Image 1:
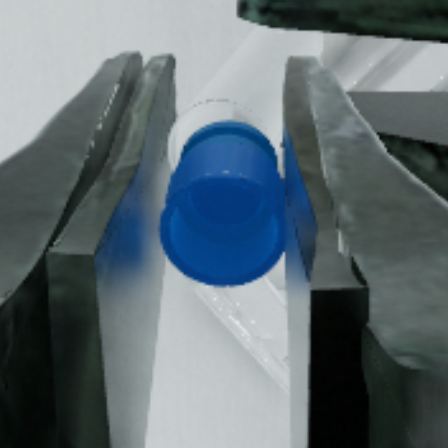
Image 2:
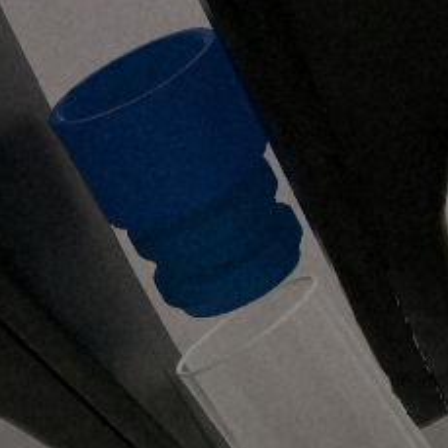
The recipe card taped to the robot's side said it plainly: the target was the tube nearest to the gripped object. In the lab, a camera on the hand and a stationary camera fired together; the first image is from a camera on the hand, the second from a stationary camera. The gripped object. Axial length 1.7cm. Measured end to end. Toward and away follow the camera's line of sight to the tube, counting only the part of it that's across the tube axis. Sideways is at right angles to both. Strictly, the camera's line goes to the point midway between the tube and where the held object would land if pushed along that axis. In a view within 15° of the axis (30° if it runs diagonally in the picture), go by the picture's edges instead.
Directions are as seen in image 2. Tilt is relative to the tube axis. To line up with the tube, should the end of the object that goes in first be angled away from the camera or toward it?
toward

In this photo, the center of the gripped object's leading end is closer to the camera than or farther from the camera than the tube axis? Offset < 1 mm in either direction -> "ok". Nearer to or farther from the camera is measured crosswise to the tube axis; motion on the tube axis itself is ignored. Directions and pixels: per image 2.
ok

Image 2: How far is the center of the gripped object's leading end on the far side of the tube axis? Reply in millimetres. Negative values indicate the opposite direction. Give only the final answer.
0

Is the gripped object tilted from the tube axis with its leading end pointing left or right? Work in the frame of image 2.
left

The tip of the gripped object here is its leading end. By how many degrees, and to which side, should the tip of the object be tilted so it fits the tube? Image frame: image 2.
6° to the right
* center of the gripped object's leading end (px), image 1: (229, 159)
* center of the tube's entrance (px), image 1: (219, 151)
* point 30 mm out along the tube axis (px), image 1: (164, 239)
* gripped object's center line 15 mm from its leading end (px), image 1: (223, 224)
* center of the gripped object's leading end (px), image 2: (241, 280)
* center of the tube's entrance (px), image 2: (245, 323)
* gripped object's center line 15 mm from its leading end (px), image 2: (143, 97)
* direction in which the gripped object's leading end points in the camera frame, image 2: [0.44, 0.79, 0.42]
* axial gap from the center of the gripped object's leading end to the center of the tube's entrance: 3 mm
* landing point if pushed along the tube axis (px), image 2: (263, 311)
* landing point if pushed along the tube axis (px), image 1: (233, 153)
